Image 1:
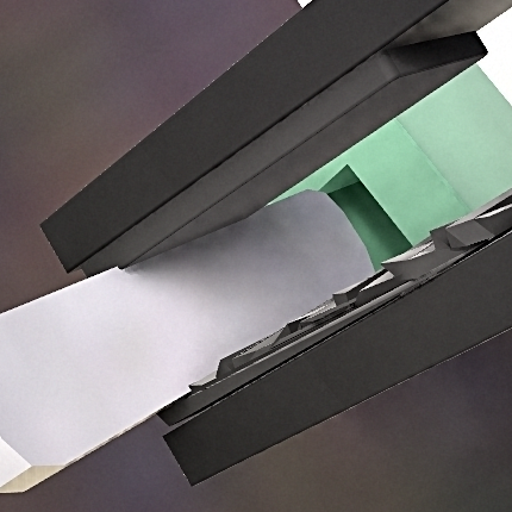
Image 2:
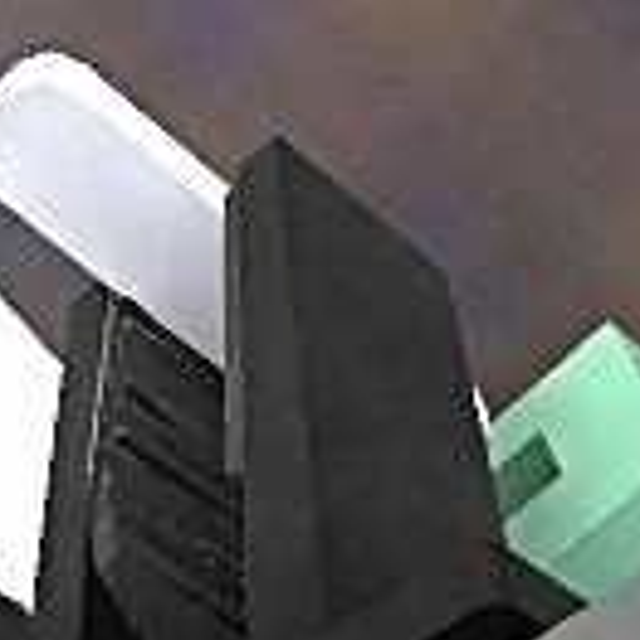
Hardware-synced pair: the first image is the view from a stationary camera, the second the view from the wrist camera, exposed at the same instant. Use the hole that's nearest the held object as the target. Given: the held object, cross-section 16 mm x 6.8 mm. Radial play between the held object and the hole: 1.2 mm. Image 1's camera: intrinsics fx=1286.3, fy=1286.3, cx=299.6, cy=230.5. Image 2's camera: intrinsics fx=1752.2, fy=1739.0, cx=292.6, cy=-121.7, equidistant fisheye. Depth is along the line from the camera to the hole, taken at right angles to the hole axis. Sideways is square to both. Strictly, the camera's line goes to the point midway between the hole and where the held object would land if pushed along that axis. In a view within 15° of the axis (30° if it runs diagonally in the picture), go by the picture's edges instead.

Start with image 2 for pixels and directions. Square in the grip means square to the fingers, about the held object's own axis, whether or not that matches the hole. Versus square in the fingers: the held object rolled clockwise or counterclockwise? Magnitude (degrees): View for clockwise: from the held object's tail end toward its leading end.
counterclockwise, 2 degrees

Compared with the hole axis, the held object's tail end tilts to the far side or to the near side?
far side

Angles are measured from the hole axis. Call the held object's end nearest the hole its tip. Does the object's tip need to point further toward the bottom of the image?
No

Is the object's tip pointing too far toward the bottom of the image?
Yes

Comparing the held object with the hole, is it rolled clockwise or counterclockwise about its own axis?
clockwise

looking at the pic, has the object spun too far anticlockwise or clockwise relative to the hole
clockwise

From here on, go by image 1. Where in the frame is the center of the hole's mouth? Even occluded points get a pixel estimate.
(364, 231)

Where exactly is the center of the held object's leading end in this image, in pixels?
(337, 241)

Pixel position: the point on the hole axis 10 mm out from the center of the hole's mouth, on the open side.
(336, 244)

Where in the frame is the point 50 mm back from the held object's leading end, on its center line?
(126, 346)

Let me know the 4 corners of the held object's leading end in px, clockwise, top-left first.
(297, 214), (330, 190), (379, 268), (345, 290)

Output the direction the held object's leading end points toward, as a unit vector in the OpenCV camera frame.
[0.49, -0.23, 0.84]

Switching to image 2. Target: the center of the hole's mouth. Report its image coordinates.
(497, 497)

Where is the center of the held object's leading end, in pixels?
(457, 463)

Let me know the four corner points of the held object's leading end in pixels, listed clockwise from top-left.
(415, 474), (493, 417), (500, 452), (420, 509)

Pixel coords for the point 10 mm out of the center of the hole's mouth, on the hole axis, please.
(446, 461)

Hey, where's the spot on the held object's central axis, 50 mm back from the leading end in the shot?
(163, 232)

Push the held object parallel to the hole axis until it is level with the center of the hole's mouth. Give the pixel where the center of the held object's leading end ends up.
(500, 493)

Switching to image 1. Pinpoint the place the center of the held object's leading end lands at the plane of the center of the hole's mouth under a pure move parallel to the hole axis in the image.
(361, 230)

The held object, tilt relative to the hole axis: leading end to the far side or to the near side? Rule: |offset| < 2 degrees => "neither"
near side

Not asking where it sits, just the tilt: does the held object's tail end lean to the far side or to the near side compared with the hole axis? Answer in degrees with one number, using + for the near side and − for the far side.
-4
